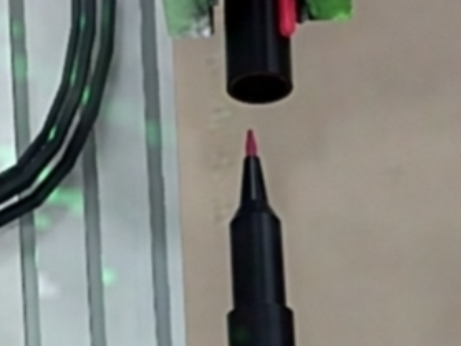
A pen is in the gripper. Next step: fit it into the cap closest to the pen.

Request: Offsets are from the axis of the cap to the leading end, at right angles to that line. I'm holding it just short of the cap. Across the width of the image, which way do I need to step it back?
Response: To the right.
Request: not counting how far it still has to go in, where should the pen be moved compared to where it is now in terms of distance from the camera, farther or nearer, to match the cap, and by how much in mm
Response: nearer, 2 mm
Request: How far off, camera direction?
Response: 2 mm too far from the camera.
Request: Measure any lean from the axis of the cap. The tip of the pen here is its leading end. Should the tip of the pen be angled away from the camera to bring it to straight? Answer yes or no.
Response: no
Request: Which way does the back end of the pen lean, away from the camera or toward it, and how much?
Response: Toward the camera, 5 degrees.
